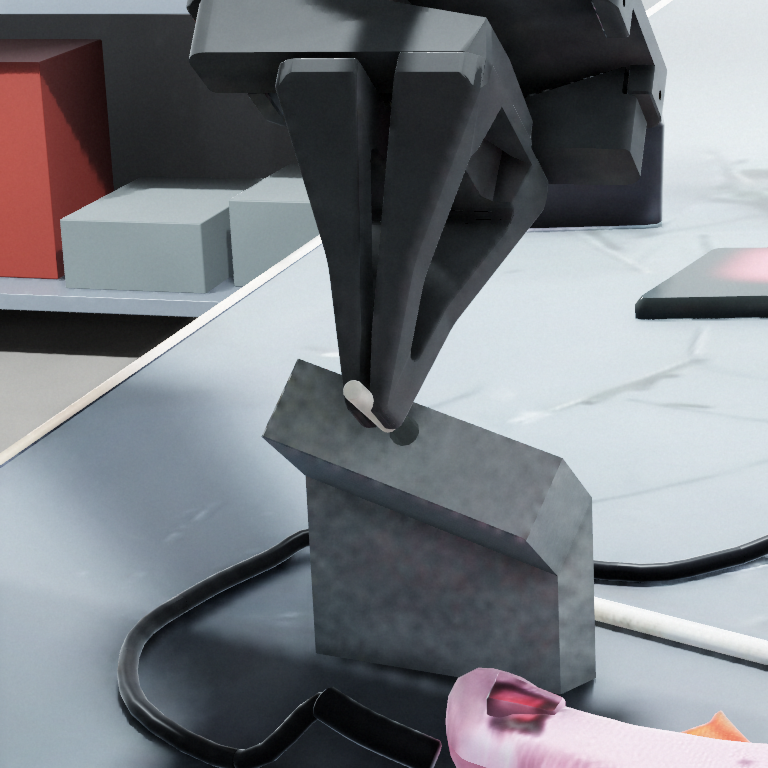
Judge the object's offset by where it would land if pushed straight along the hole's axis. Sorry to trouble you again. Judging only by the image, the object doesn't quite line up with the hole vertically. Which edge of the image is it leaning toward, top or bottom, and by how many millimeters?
Bottom, 2 mm
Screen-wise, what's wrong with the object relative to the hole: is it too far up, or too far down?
It's too far down on the screen.
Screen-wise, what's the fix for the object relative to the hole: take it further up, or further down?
Take it further up on the screen.
